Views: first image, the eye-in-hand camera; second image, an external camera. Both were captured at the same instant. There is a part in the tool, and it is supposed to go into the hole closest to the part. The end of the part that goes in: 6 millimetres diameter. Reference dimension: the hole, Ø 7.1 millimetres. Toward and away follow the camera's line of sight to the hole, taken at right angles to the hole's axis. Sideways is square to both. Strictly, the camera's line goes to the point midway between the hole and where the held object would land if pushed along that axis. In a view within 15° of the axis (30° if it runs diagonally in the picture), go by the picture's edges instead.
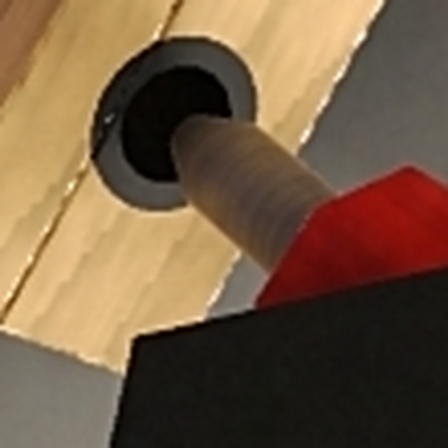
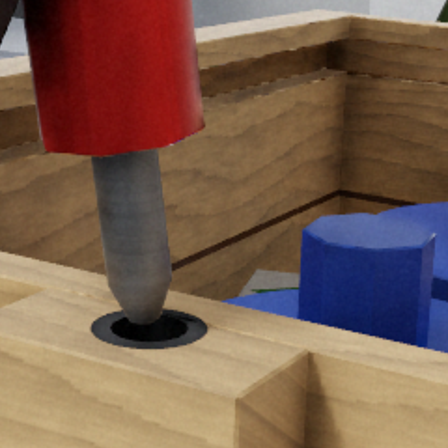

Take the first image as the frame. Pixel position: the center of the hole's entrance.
(176, 124)
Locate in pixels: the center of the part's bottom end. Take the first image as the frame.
(190, 135)
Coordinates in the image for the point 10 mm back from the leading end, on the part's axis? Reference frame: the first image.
(284, 217)
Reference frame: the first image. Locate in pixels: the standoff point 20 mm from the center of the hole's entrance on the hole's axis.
(363, 254)
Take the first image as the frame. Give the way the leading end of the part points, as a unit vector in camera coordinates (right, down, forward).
[-0.64, -0.46, 0.62]
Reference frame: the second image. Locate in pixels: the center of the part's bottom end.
(144, 319)
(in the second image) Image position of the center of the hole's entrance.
(149, 327)
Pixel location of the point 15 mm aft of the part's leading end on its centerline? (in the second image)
(125, 166)
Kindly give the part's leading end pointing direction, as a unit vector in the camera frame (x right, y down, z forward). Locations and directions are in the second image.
[0.08, 0.95, 0.29]
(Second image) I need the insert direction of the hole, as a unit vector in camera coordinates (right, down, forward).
[-0.05, 0.97, 0.24]
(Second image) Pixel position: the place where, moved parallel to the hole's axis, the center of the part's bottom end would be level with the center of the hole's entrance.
(144, 329)
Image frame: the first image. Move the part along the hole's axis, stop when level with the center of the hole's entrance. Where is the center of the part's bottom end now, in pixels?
(182, 130)
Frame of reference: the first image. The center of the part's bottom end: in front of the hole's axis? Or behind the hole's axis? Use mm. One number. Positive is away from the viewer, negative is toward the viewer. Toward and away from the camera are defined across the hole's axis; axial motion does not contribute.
0.6
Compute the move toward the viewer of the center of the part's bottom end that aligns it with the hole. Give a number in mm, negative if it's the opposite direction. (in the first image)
0.6
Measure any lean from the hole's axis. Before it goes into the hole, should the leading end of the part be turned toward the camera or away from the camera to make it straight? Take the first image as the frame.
away
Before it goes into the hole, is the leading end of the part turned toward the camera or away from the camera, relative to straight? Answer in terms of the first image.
toward
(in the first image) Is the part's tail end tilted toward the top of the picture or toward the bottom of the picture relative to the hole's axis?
down
